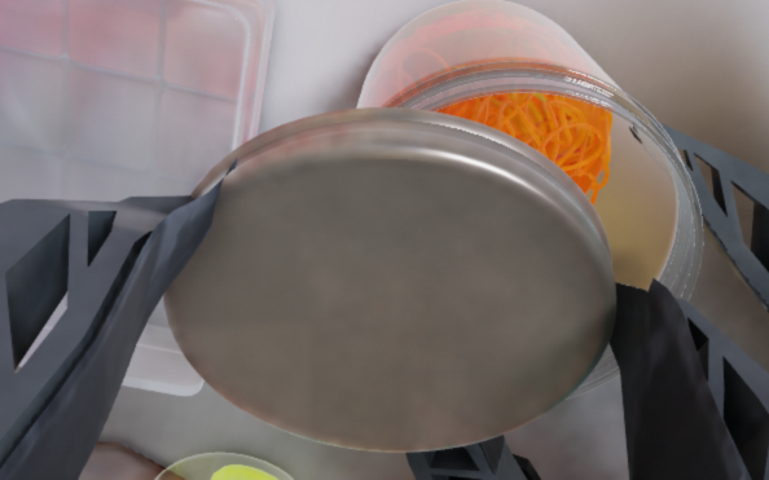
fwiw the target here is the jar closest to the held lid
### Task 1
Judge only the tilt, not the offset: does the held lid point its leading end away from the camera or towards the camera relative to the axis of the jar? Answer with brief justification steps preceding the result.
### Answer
If it were straight, the held lid would be seen about 35° from end-on
It's seen about 47° from end-on
Its tail end leans 47 - 35 = 12° away from the camera, so its leading end points towards the camera
Answer: Towards
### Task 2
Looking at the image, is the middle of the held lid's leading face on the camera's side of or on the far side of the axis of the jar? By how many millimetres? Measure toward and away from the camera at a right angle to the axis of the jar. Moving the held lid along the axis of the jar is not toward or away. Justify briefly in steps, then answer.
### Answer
Leading end at [392, 291], jar at [511, 267]
Gap along the axis ≈ 12.0 mm
Pushed straight on, it lands at [395, 258]
Its miss has a component of 16.9 px towards the camera
Scale that way ≈ 4.01 px/mm
Offset = 16.9 / 4.01 = 4.2 mm
Answer: Camera's side, 4.2 mm
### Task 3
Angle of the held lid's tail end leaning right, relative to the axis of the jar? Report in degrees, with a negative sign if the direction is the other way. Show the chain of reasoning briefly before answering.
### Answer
Leading end at [392, 291]
10 mm back along its center line: [389, 332]
If it were straight, that would be at [389, 324]
The difference has a component of 1.4 px left
At about 5.53 px/mm, that's 1.4 / 5.53 = 0.3 mm
Its tail end leans asin(0.3 / 10) = 2° that way, so its leading end points right
Answer: -2
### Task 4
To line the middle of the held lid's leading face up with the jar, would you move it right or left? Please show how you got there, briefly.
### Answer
Leading end at [392, 291], jar at [511, 267]
Gap along the axis ≈ 12.0 mm
Pushed straight on, it lands at [395, 258]
Its miss has a component of 115.4 px left
Scale that way ≈ 4.72 px/mm
Offset = 115.4 / 4.72 = 24.4 mm
Answer: Right
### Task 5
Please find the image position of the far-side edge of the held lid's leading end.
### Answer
[413, 417]
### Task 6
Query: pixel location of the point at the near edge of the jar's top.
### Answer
[506, 83]
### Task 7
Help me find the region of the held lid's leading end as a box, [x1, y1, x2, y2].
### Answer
[173, 106, 611, 416]
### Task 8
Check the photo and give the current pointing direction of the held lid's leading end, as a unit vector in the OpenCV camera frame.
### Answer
[0.01, -0.58, 0.81]
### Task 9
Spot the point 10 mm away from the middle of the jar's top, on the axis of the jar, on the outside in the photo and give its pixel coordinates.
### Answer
[517, 295]
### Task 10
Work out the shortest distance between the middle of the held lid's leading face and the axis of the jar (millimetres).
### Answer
24.8 mm
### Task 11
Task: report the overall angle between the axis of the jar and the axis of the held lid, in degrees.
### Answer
12°
